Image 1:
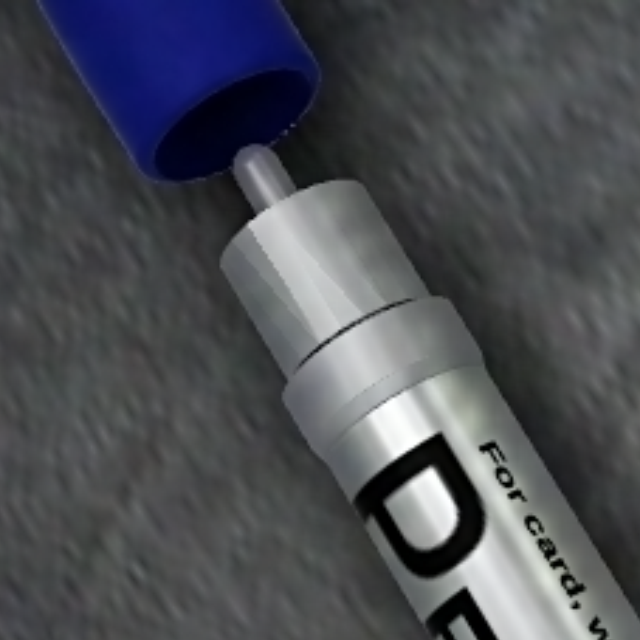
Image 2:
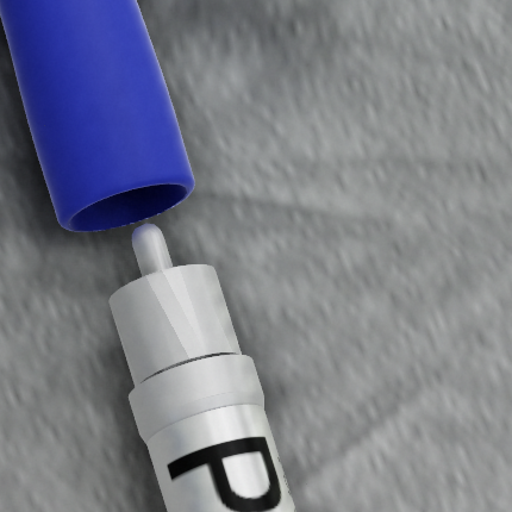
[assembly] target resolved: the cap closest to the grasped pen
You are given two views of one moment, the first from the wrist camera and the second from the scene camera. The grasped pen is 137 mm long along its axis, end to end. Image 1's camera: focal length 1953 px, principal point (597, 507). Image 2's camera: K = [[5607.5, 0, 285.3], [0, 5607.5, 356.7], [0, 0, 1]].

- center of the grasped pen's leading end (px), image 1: (245, 148)
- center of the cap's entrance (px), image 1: (233, 125)
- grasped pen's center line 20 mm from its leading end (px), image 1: (372, 358)
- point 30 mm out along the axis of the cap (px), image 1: (427, 438)
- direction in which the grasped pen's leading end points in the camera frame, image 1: [-0.52, -0.84, 0.16]
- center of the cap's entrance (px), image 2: (128, 207)
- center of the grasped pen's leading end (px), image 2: (143, 224)
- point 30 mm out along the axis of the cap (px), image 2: (200, 448)
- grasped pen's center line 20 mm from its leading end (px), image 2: (192, 383)
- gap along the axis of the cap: 2.8 mm
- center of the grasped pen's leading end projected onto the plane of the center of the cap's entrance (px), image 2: (136, 202)
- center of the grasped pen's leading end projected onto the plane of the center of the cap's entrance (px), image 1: (227, 119)
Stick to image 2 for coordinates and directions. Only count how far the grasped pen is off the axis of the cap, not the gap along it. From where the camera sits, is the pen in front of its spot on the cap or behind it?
in front
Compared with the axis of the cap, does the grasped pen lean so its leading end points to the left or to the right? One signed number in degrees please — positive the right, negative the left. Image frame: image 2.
0
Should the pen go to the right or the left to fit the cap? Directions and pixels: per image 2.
It should go to the left.
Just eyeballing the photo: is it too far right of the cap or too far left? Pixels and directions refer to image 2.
It's too far right.
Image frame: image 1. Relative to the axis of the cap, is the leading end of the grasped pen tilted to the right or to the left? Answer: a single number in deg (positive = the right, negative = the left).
1
